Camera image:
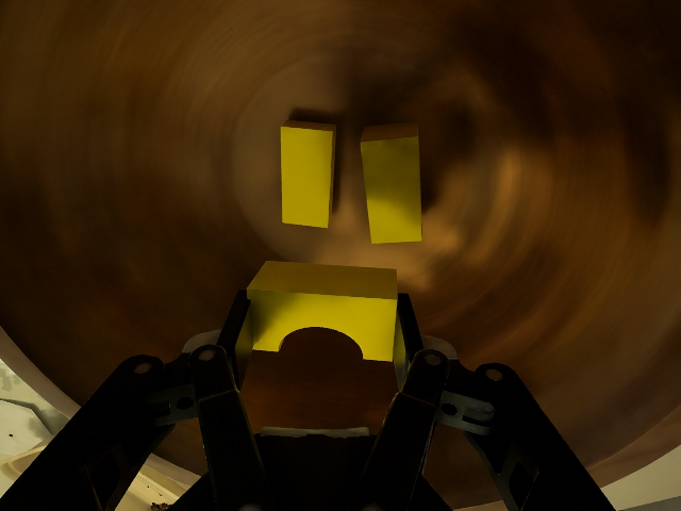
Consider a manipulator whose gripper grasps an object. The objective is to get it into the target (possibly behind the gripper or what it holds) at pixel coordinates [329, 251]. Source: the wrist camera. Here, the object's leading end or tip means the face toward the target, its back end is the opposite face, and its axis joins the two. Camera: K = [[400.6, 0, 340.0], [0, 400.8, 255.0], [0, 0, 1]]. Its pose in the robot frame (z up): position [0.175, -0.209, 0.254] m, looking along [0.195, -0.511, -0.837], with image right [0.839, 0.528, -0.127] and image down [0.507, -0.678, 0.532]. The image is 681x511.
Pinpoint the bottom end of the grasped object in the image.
(330, 292)
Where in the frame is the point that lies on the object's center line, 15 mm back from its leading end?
(325, 308)
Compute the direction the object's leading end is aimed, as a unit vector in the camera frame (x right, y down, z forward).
[0.11, -0.38, 0.92]
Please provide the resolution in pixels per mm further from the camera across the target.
1.9
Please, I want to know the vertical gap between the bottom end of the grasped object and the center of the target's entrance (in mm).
3.9
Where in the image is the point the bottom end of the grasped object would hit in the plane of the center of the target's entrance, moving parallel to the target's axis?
(331, 287)
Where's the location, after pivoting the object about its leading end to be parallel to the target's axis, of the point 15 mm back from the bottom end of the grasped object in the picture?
(325, 313)
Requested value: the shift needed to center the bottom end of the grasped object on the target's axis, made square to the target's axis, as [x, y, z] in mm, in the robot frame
[-11.7, 17.1, 0.0]
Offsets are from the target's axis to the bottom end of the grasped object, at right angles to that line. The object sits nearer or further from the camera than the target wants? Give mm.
Further, 20.0 mm.
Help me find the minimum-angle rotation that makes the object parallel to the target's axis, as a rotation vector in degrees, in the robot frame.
[9, 5, 0]
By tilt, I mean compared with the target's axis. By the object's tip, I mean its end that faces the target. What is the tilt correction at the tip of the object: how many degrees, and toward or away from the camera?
10° toward the camera
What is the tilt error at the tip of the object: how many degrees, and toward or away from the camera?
10° away from the camera
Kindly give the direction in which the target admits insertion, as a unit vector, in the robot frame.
[0.00, 0.00, -1.00]
